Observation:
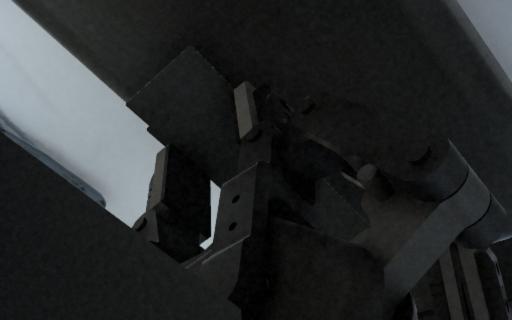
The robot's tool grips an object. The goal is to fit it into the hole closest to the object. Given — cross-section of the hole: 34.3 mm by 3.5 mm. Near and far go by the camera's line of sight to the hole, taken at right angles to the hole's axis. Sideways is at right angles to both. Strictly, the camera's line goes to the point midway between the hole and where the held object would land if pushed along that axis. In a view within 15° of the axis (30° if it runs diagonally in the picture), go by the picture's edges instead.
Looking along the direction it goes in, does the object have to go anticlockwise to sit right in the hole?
No
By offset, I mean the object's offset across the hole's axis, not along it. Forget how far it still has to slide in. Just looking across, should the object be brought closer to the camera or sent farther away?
farther away
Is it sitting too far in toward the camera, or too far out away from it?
Too far in toward the camera
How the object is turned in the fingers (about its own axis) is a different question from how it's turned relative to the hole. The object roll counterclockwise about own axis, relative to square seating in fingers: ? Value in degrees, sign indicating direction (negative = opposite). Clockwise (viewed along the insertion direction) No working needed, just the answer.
2.0
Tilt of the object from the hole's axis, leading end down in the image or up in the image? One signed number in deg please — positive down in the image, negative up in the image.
-0.7
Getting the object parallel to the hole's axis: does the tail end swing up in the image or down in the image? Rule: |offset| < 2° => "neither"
neither
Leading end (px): (340, 247)
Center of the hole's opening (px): (440, 310)
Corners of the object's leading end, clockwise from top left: (310, 266), (369, 225), (370, 226), (311, 268)
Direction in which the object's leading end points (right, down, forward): [0.65, 0.62, 0.44]
